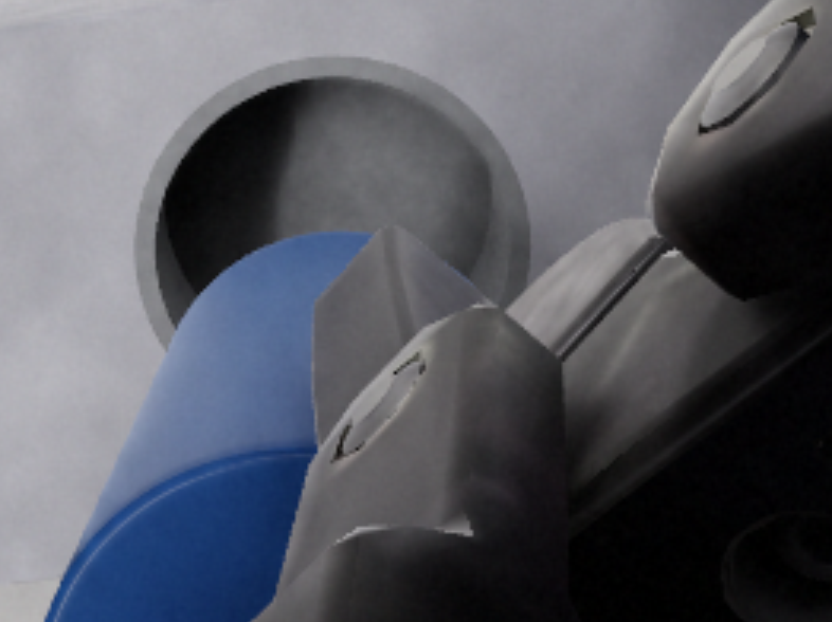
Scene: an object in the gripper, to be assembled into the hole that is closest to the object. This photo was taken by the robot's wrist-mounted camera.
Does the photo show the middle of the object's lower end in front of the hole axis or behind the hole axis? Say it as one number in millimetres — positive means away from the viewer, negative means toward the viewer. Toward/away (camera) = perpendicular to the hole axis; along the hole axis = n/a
7
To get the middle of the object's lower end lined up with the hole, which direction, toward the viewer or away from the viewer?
toward
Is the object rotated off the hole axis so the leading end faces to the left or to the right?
right
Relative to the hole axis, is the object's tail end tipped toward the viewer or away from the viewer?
toward
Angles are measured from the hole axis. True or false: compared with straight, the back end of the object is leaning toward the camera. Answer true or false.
true
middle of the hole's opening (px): x=332, y=253
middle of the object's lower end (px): x=340, y=409
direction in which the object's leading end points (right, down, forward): [0.08, -0.28, 0.96]
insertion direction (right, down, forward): [0.02, -0.36, 0.93]
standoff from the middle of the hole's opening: 22 mm
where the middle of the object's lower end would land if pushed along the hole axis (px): x=334, y=326
